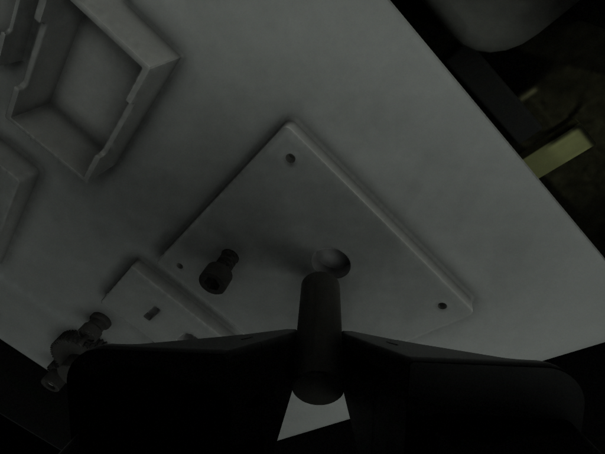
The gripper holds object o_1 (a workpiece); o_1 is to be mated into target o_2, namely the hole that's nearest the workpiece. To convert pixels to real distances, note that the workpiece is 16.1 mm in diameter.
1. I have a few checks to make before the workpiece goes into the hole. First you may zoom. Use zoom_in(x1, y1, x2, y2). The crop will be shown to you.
zoom_in(180, 200, 420, 440)
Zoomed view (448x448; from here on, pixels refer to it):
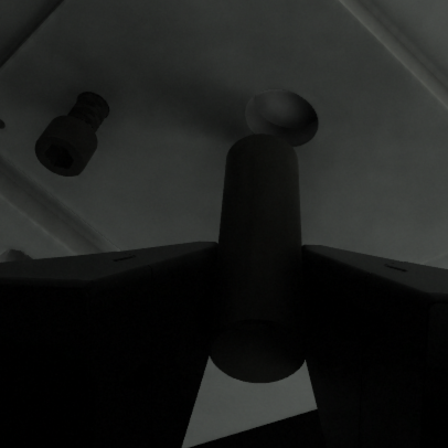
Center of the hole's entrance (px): [281, 119]
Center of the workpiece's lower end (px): [262, 161]
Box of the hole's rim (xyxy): [245, 90, 317, 147]
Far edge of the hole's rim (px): [272, 144]
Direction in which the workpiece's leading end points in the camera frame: [0.06, -0.51, 0.86]
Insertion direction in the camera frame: [0.26, -0.55, 0.79]
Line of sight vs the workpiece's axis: 39.5 degrees
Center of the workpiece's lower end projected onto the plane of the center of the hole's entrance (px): [273, 126]
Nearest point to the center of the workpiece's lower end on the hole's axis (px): [270, 154]
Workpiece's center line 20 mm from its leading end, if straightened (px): [239, 228]
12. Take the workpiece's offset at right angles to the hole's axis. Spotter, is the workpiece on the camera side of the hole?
No
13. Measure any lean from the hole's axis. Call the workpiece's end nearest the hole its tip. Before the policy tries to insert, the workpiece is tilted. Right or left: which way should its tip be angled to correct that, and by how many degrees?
Right, 10.7 degrees
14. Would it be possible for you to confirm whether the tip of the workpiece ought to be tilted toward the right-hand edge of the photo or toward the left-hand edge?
It ought to be tilted toward the right-hand edge.
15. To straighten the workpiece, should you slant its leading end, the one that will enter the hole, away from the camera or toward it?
toward
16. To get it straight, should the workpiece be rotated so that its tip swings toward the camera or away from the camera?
Toward the camera
